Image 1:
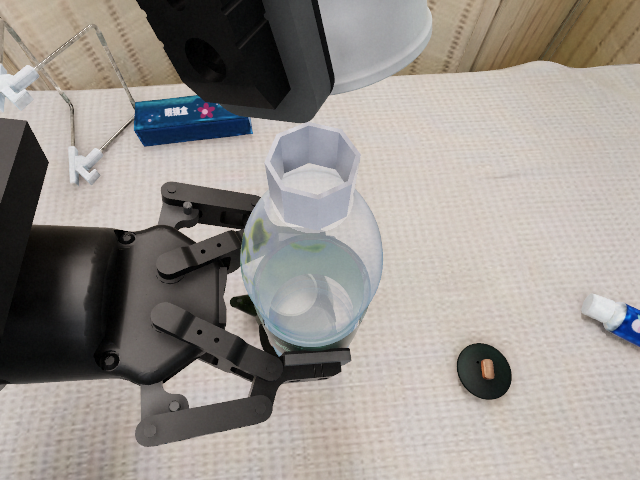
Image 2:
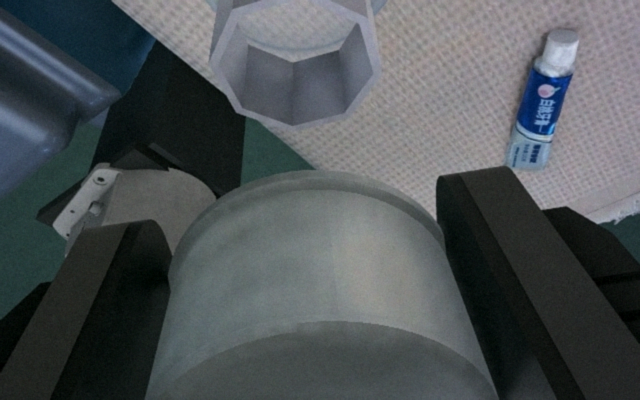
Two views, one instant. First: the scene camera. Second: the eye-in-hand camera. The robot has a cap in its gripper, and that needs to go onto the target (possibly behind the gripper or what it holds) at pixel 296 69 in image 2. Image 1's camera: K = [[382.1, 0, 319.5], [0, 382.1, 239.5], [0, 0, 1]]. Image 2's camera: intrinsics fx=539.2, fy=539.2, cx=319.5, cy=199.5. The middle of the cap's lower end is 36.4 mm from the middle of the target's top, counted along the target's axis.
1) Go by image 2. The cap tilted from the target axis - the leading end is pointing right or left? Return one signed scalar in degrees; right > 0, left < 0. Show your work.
Leading end at (313, 291)
10 mm back along its center line: (317, 356)
If it were straight, that would be at (315, 372)
The difference has a component of 1.4 px right
At about 9.33 px/mm, that's 1.4 / 9.33 = 0.2 mm
Its back end leans asin(0.2 / 10) = 1° that way, so its leading end points left
=> -1

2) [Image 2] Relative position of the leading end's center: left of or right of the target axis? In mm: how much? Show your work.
Leading end at (313, 291), target at (296, 69)
Gap along the axis ≈ 36.4 mm
Pushed straight on, it lands at (307, 96)
Its miss has a component of 10.6 px right
Scale that way ≈ 6.26 px/mm
Offset = 10.6 / 6.26 = 1.7 mm
=> 1.7 mm right

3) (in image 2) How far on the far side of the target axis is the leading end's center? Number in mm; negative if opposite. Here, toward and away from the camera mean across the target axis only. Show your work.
Image 2: leading end at (313, 291), target at (296, 69)
Image 1: leading end at (340, 45), target at (313, 158)
Let g be the gap along the axis, d the offset away from image 2's camera, and s the offset to the right in image 2
s ≈ 1.7 mm
In image 2 it looks 26.1 mm out along the axis: 0.6 g + 0.8 d - 0.01 s = 26.1
In image 1 it looks 21.5 mm out along the axis: 0.62 g - 0.44 d + 0.65 s = 21.5
Solving: g = 36.6 mm, d = 5.2 mm
=> 5.2

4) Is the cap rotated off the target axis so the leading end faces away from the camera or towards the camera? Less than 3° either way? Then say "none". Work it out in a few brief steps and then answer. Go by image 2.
If it were straight, the cap would be seen about 60° from end-on
It's seen about 42° from end-on
Its back end leans 60 - 42 = 18° towards the camera, so its leading end points away from the camera
=> away

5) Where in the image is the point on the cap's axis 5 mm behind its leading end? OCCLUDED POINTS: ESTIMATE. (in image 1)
(335, 18)

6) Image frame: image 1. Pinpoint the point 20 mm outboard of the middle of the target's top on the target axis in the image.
(313, 103)

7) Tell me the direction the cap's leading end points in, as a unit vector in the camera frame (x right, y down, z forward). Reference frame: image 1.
[0.23, 0.59, 0.77]

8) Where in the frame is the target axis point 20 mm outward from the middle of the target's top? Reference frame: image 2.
(297, 162)

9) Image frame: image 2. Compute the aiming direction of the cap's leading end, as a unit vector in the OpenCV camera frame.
[-0.05, -0.54, 0.84]

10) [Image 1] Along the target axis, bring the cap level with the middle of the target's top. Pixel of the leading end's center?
(332, 162)
